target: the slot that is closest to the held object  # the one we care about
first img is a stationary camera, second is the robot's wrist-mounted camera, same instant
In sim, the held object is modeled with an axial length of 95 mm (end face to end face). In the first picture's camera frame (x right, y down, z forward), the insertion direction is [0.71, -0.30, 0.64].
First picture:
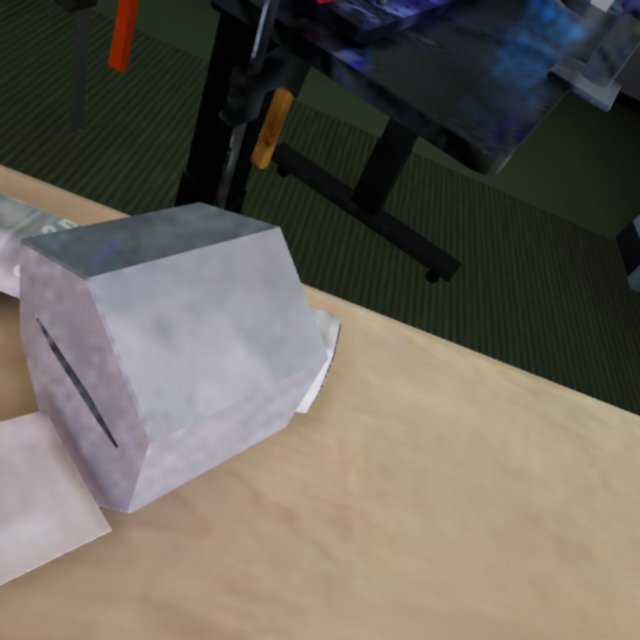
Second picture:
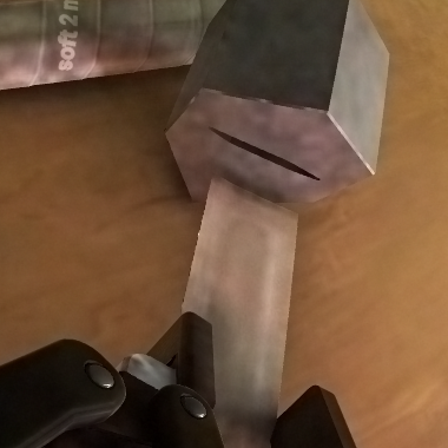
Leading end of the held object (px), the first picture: [77, 468]
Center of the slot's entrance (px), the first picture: [74, 378]
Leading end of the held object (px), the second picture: [256, 194]
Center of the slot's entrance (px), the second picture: [265, 155]
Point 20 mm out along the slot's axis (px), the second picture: [249, 214]
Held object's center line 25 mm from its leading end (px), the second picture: [246, 257]
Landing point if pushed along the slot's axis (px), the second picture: [258, 188]
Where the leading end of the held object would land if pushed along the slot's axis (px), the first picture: [87, 463]
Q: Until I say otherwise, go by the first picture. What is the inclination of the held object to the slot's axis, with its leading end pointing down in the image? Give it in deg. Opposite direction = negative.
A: 5.4
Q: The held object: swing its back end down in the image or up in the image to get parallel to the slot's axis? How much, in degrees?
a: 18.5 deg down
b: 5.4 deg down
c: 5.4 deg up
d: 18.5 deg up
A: b
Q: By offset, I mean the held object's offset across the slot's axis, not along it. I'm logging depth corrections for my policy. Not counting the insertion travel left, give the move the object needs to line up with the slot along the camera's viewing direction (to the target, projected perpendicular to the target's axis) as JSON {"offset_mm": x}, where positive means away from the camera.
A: {"offset_mm": -17.2}
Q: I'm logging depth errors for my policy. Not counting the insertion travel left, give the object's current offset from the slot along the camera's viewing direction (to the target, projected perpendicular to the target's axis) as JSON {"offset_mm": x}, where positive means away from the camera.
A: {"offset_mm": 17.2}
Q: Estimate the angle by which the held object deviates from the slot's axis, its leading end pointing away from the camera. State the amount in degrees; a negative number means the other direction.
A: 12.2
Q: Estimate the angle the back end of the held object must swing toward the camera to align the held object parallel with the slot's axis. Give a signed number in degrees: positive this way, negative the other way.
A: -12.2
